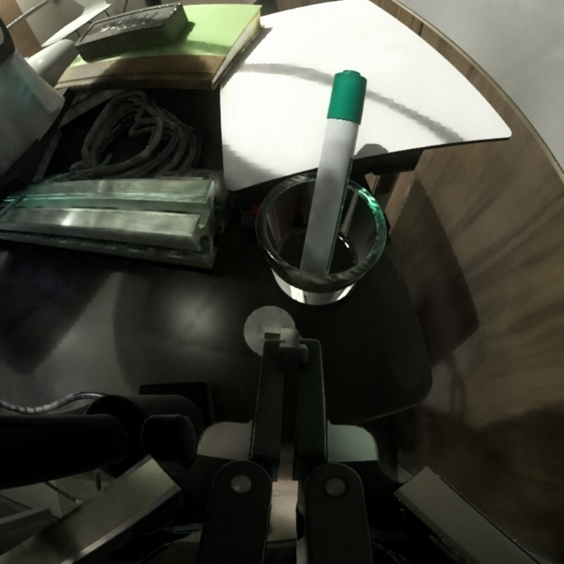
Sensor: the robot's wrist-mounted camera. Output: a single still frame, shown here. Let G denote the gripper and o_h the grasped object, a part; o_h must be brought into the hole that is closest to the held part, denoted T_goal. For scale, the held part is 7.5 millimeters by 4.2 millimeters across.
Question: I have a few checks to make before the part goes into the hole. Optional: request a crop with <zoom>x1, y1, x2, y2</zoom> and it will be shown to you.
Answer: <zoom>220, 260, 330, 370</zoom>
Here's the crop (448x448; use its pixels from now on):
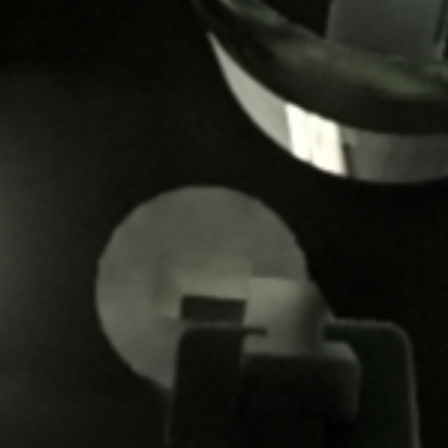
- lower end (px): (281, 297)
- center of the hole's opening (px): (200, 287)
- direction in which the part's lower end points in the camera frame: [0.00, 0.08, 1.00]
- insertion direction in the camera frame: [0.05, 0.35, 0.93]
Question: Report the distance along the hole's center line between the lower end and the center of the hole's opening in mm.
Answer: Unclear when looking along the axis: probably 0 to 6 mm. A side view would settle it.
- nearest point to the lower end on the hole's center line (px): (198, 281)
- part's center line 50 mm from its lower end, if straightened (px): (265, 168)
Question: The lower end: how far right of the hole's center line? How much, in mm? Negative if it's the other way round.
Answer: 9.3
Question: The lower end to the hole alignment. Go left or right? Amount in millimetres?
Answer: left, 9.3 mm
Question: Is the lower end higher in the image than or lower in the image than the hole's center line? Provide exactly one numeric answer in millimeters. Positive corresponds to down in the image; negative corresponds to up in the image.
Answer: 1.9
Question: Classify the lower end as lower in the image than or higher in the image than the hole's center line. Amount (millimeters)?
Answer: lower, 1.9 mm
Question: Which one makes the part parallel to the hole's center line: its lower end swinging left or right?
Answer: right
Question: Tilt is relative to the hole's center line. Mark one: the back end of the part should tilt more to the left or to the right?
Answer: left
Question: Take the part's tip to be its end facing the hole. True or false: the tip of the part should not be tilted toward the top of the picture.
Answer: True
